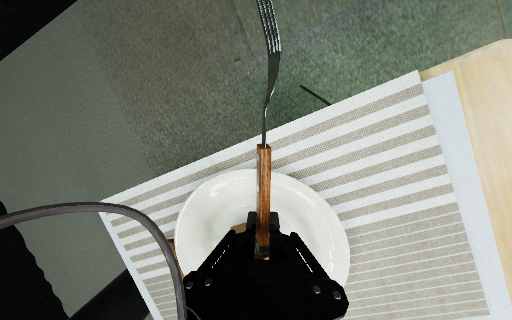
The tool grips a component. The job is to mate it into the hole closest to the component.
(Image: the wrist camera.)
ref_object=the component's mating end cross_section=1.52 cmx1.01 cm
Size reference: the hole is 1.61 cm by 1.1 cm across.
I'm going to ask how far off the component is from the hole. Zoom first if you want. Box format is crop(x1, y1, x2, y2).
crop(210, 180, 310, 280)
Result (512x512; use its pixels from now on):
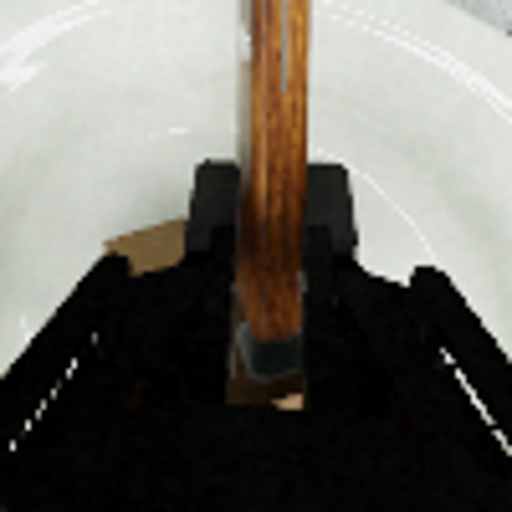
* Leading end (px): (268, 315)
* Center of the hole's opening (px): (273, 343)
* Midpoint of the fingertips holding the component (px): (271, 180)
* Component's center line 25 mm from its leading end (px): (270, 217)
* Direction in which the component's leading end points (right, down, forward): [0.00, 0.91, 0.41]
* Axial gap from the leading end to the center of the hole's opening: 4 mm
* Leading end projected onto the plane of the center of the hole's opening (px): (273, 334)

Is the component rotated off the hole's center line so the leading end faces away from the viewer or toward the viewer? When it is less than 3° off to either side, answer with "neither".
Away

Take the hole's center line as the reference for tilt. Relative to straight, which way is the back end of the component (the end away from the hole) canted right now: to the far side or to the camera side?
Camera side

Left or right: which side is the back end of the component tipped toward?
Right

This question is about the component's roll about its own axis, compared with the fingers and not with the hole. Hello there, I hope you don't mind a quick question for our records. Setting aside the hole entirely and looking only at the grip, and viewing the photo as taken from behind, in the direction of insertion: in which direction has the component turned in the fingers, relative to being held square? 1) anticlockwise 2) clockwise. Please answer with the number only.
1

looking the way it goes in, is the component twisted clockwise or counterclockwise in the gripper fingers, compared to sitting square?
counterclockwise

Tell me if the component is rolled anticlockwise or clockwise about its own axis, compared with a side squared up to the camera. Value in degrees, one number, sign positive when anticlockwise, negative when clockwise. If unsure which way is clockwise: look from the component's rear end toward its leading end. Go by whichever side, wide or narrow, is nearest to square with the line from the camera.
16

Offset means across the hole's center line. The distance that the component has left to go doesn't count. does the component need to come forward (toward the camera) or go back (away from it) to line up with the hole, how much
forward, 3 mm

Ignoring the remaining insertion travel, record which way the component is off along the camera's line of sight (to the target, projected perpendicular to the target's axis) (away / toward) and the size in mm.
Away, 3 mm
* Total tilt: 20°
